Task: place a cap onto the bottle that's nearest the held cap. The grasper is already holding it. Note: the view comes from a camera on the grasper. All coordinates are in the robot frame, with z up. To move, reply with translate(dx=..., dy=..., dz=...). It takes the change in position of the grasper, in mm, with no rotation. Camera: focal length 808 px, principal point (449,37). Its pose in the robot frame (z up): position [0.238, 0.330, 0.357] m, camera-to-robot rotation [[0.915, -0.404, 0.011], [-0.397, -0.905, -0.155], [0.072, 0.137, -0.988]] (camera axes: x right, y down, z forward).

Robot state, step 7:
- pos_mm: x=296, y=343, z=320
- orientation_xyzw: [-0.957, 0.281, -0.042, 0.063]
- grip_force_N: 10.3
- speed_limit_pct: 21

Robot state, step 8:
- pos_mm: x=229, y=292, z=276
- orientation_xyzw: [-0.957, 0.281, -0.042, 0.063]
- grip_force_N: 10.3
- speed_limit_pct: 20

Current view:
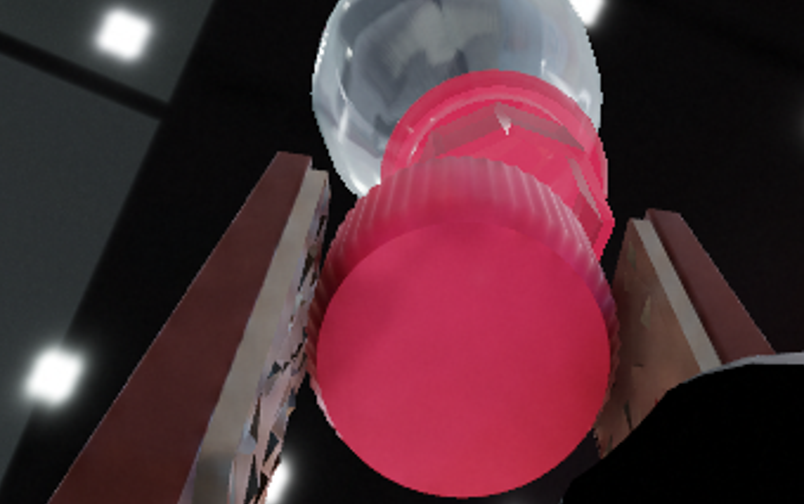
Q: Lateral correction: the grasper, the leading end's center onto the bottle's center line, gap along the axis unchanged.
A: translate(dx=8, dy=1, dz=0)
